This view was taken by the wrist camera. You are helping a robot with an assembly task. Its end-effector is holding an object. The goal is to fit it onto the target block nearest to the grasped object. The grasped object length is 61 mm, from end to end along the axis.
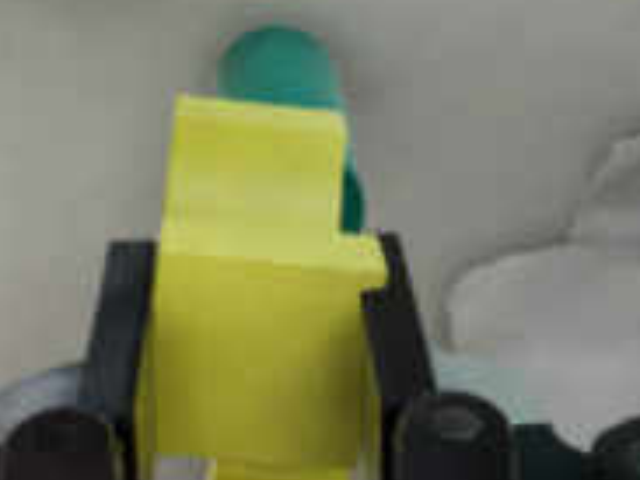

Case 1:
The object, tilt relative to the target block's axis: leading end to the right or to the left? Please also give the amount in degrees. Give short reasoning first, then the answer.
Leading end at [250, 180]
50 mm back along its center line: [258, 321]
If it were straight, that would be at [253, 352]
The difference has a component of 6.3 px to the right
At about 7.27 px/mm, that's 6.3 / 7.27 = 0.9 mm
Its back end leans asin(0.9 / 50) = 1° that way, so its leading end points to the left
Final answer: left, 1°
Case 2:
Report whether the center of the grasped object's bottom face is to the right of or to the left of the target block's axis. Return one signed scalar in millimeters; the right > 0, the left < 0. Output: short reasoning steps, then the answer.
Leading end at [250, 180], target block at [287, 214]
Gap along the axis ≈ 2.0 mm
Pushed straight on, it lands at [250, 175]
Its miss has a component of 35.4 px to the left
Scale that way ≈ 5.56 px/mm
Offset = 35.4 / 5.56 = 6.4 mm
Final answer: -6.4
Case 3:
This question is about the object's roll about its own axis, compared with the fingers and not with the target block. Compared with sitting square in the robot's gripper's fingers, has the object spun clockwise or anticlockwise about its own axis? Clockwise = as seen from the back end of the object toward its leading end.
clockwise
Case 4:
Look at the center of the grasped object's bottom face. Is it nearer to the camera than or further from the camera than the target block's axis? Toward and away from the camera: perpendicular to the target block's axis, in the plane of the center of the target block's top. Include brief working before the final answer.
Leading end at [250, 180], target block at [287, 214]
Gap along the axis ≈ 2.0 mm
Pushed straight on, it lands at [250, 175]
Its miss has a component of 41.0 px nearer to the camera
Scale that way ≈ 4.97 px/mm
Offset = 41.0 / 4.97 = 8.2 mm
Final answer: nearer
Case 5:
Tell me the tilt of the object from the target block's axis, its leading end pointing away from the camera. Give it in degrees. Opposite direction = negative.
5
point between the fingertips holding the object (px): [257, 293]
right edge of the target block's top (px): [366, 210]
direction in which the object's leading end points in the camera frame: [-0.04, -0.22, 0.97]
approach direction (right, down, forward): [-0.03, -0.31, 0.95]
